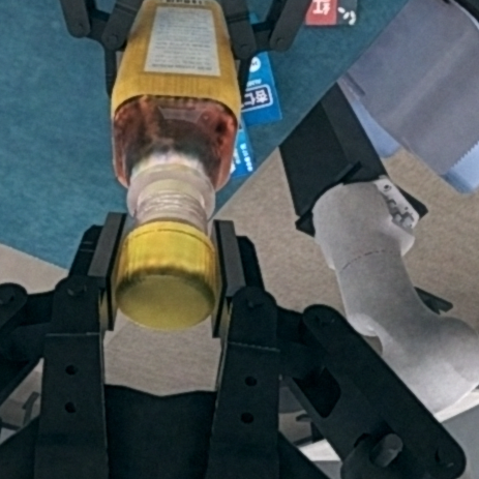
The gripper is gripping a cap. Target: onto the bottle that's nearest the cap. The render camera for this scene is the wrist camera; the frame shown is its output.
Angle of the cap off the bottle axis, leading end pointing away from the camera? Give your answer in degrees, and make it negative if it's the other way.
2

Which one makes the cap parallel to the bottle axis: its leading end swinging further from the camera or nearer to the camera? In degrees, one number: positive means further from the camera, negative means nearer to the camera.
-2

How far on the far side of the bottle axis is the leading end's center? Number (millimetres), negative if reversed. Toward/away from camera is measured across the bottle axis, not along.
-2.0

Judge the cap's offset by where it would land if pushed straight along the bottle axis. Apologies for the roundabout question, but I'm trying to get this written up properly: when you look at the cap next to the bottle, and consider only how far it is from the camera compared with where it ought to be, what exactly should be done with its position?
Move it farther from the camera
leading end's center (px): [168, 253]
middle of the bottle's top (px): [169, 241]
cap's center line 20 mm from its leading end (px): [165, 303]
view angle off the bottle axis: 49°
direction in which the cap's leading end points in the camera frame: [0.01, -0.67, 0.74]
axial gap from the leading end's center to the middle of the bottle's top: 6.8 mm
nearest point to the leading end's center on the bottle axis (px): [168, 257]
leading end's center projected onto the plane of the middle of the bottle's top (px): [169, 238]
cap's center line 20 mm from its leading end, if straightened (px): [166, 304]
